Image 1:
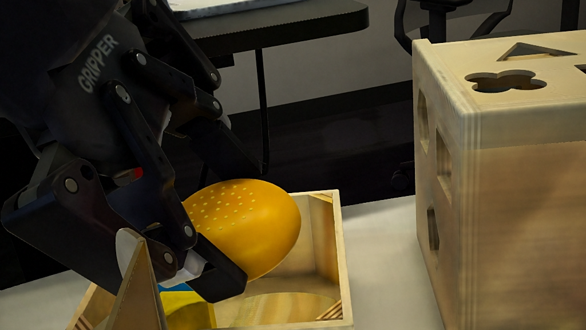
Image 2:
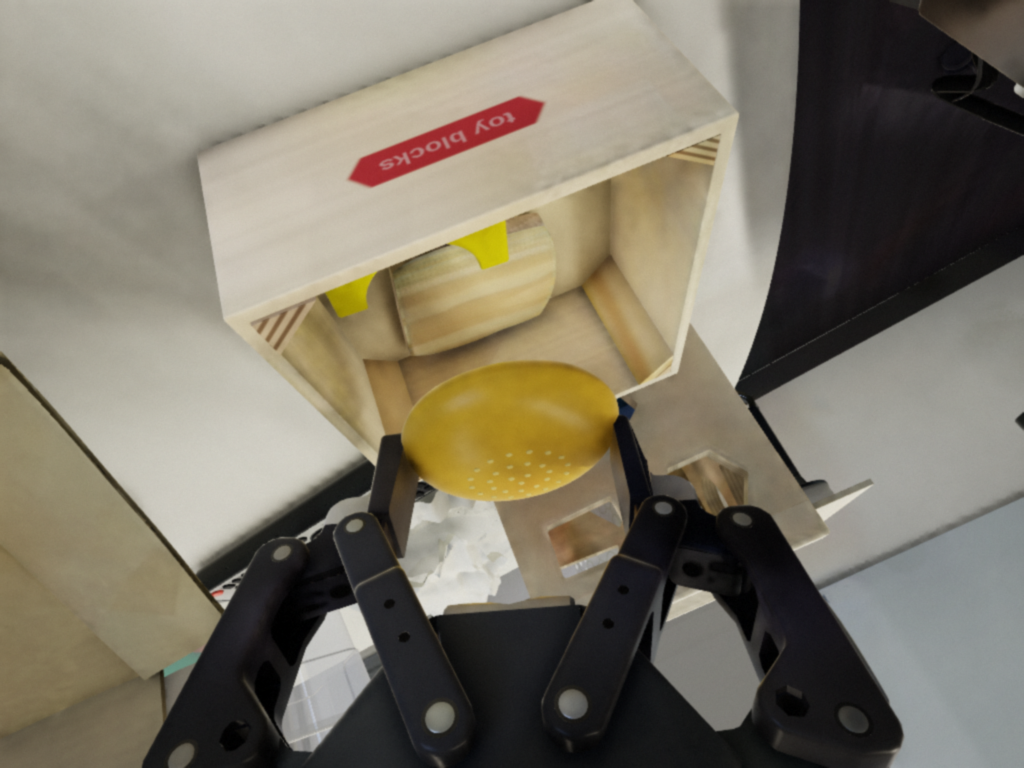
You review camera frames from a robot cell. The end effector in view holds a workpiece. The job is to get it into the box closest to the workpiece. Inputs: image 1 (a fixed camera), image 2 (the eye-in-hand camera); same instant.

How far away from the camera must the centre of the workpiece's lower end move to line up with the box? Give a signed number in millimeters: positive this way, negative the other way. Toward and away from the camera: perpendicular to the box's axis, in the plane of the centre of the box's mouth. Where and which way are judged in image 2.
-9

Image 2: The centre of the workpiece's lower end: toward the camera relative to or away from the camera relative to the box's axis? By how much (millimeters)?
away, 9 mm

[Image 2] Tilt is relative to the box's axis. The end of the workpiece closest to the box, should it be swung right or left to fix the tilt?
It should be swung left.

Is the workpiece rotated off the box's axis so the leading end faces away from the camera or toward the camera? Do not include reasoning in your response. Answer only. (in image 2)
away
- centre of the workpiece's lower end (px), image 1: [233, 238]
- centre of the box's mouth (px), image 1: [221, 253]
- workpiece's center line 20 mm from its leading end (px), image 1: [222, 207]
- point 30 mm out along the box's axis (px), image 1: [212, 203]
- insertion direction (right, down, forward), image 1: [0.10, 0.91, 0.40]
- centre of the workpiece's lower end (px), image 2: [509, 421]
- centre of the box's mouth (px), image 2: [522, 354]
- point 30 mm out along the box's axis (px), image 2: [557, 429]
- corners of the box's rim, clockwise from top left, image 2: [247, 322], [722, 133], [671, 371], [405, 483]
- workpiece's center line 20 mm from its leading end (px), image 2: [519, 474]
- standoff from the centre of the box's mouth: 16 mm
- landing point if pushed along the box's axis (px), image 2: [492, 382]
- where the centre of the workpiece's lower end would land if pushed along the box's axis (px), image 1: [237, 265]
